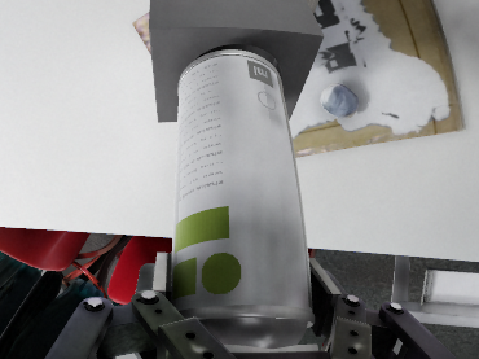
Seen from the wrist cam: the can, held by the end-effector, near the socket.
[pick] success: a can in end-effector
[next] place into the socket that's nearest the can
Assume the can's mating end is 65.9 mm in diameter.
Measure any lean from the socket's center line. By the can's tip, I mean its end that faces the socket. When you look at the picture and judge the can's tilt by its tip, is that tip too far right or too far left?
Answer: The tip is too far right.
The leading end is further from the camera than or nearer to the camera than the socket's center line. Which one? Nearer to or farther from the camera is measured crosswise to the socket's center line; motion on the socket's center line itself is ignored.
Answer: nearer
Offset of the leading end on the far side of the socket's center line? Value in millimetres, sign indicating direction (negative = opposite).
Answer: -8.1
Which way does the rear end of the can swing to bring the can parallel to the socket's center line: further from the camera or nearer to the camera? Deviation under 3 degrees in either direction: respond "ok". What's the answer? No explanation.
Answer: further
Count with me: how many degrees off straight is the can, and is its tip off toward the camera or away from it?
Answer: 4 degrees, away from the camera.
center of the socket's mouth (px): (233, 81)
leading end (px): (230, 90)
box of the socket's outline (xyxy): [184, 44, 282, 111]
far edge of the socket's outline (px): (238, 110)
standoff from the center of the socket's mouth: 15.7 mm
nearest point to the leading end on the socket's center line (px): (236, 97)
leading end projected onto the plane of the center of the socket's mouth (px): (227, 73)
